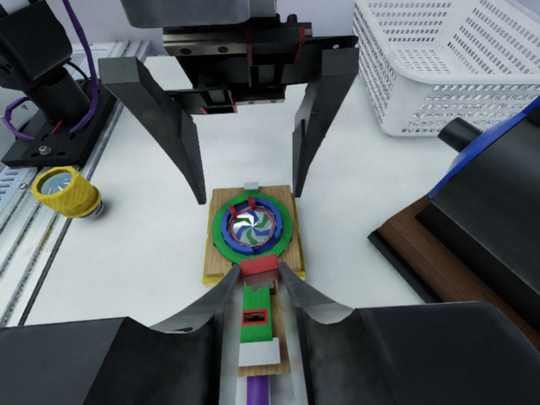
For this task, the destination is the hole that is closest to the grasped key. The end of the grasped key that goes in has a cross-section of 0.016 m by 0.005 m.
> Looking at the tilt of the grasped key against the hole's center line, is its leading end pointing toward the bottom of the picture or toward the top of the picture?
down
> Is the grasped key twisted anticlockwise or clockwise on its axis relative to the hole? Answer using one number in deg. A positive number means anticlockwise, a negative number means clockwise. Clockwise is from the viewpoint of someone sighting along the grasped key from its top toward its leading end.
9
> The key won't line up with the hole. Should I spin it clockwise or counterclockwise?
Spin it 9° clockwise.
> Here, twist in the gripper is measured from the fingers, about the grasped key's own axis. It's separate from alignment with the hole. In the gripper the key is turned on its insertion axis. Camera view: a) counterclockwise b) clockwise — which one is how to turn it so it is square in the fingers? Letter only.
b
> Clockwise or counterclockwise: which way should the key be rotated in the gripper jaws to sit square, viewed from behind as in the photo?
Clockwise
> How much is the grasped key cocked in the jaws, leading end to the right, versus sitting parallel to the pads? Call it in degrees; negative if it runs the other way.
0
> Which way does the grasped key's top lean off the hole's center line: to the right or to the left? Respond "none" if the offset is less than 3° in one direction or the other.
none
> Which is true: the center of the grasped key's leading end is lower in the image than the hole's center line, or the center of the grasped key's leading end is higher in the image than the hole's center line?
higher
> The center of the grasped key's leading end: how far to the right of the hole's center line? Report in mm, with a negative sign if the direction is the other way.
7.5
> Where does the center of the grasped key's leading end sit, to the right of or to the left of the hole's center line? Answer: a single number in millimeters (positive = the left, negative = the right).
-7.5
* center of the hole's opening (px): (254, 317)
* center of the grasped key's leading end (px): (262, 288)
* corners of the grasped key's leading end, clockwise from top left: (253, 287), (271, 283), (272, 288), (254, 292)
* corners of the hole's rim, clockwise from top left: (244, 313), (264, 312), (265, 320), (244, 322)
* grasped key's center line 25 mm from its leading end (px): (261, 278)
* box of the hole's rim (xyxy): [244, 312, 265, 322]
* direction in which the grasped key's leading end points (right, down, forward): [0.01, 0.57, 0.82]
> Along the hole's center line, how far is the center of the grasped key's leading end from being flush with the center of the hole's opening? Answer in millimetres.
Can't tell exactly from nearly end-on: roughly 15 to 38 mm. A side view would settle it.
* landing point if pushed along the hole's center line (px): (263, 295)
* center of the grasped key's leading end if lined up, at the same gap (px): (252, 312)
